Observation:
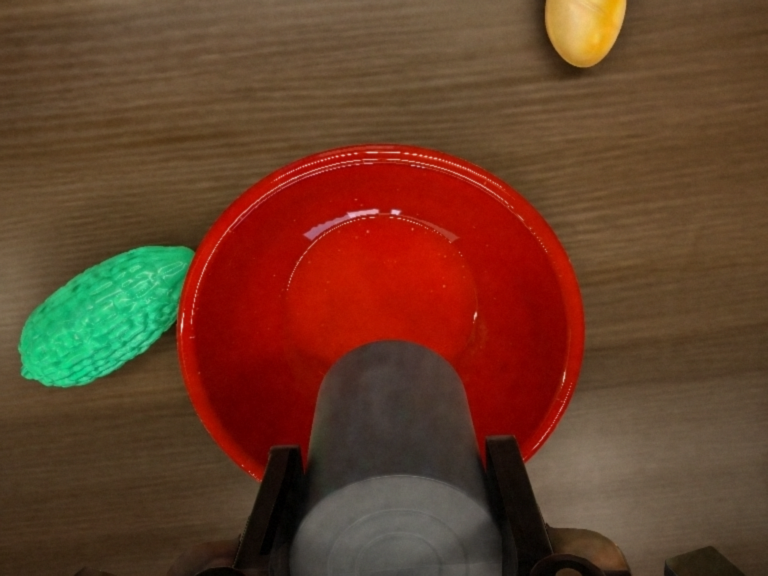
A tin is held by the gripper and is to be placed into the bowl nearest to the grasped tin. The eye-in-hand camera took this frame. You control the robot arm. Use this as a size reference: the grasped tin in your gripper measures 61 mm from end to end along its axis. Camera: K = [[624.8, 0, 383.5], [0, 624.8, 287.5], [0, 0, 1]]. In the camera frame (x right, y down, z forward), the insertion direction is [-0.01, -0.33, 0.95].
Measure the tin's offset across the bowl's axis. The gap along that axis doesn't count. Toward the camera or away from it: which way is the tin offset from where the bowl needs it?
Toward
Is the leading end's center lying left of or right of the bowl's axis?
Right
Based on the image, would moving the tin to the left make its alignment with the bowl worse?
No
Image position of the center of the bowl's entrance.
(381, 353)
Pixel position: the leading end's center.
(392, 407)
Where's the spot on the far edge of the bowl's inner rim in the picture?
(385, 510)
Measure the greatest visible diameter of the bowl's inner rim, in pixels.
381 px
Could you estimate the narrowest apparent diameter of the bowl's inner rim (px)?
346 px
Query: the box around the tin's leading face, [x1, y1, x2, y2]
[317, 337, 466, 471]
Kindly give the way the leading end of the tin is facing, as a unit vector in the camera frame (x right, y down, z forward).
[0.00, -0.34, 0.94]
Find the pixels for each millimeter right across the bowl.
2.5
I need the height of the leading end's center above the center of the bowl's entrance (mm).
67.7 mm
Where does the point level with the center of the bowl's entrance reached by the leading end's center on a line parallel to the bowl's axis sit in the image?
(388, 318)
